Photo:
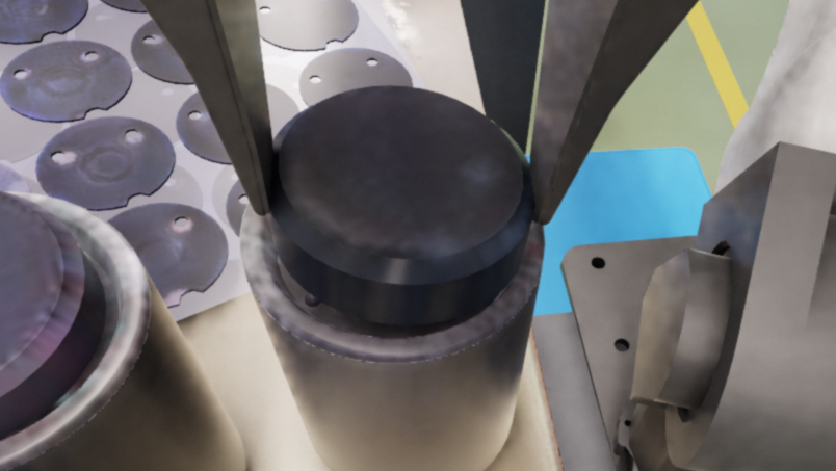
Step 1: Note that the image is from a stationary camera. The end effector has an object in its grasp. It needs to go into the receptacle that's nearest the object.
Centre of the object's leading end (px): (403, 222)
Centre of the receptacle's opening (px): (397, 227)
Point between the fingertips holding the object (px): (412, 216)
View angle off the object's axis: 42 degrees
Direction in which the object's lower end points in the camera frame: [-0.20, 0.52, 0.83]
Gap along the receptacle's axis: 5 mm
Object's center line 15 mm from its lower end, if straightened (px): (400, 176)
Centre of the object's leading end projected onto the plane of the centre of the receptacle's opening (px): (404, 235)
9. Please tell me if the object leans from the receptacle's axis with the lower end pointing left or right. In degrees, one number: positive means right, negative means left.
-4
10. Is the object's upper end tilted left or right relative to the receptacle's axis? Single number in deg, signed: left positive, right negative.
-4
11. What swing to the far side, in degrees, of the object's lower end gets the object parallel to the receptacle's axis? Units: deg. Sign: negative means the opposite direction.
2
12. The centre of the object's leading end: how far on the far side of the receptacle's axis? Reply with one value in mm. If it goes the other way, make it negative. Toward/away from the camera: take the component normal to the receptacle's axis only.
-2
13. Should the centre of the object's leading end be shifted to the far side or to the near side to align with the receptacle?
Far side
